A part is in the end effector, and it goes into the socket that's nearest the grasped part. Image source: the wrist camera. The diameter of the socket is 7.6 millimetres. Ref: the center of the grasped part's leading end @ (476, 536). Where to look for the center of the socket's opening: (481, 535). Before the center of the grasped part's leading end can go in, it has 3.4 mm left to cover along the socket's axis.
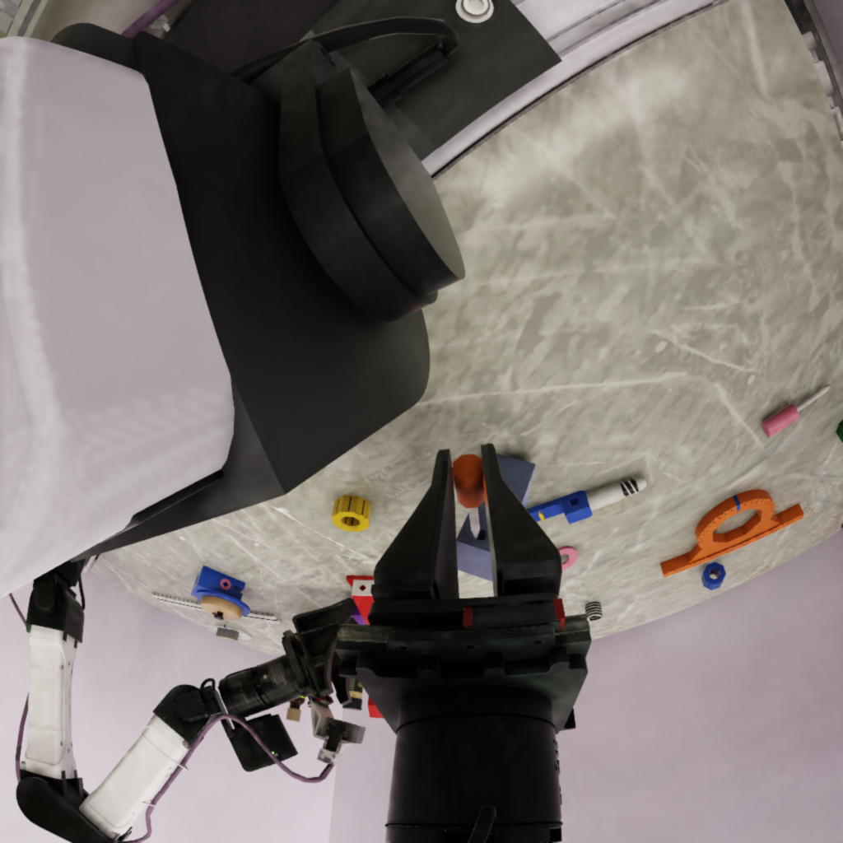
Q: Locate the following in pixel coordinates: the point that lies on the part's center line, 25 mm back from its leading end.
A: (474, 517)
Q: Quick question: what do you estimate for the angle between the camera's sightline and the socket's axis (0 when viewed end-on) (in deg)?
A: 30
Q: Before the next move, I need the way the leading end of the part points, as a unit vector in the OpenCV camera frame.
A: [0.16, 0.65, 0.74]
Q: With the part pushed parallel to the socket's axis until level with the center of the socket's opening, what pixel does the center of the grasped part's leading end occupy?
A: (476, 539)
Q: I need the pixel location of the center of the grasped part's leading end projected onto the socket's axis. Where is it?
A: (481, 532)
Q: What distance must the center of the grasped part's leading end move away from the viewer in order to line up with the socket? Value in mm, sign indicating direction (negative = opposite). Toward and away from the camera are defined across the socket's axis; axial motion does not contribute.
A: 3.4
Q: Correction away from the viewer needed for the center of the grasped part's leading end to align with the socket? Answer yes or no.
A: yes
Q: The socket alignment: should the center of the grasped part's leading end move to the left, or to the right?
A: right
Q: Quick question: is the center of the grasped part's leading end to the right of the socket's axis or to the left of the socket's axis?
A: left
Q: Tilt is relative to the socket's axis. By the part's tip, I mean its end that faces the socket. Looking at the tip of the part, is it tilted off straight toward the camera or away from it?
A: Away
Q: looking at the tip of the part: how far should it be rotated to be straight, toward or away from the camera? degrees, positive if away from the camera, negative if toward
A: -5°
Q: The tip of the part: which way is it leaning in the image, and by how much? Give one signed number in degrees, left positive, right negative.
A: -4°
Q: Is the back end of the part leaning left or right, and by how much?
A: Left, 4°
